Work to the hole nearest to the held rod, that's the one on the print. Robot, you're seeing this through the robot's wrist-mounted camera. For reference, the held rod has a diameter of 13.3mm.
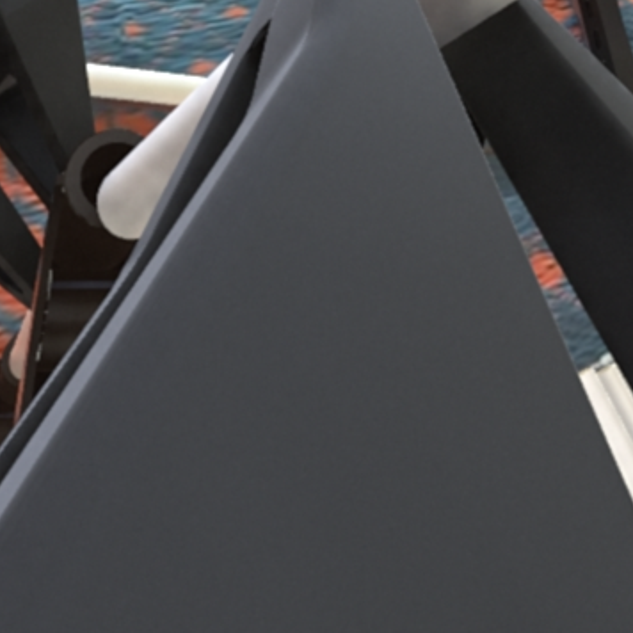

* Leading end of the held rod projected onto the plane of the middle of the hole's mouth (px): (131,205)

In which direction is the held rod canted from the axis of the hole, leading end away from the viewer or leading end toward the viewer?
Away

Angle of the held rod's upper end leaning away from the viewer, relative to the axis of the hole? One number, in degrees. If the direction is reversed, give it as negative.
-5
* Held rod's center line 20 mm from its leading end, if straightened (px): (155,161)
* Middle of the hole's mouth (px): (116,176)
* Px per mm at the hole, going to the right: 5.2
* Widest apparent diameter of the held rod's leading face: 76 px
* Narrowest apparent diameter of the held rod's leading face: 70 px
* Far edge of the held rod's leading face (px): (150,167)

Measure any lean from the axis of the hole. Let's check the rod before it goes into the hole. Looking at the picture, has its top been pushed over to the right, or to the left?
Right
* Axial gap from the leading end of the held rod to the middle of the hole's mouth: 2.9 mm

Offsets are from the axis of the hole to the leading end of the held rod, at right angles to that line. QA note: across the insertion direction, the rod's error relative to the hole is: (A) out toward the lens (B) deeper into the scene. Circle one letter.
A

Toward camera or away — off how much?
3.7 mm toward the camera.
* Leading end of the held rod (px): (133,200)
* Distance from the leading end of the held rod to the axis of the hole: 6.2 mm
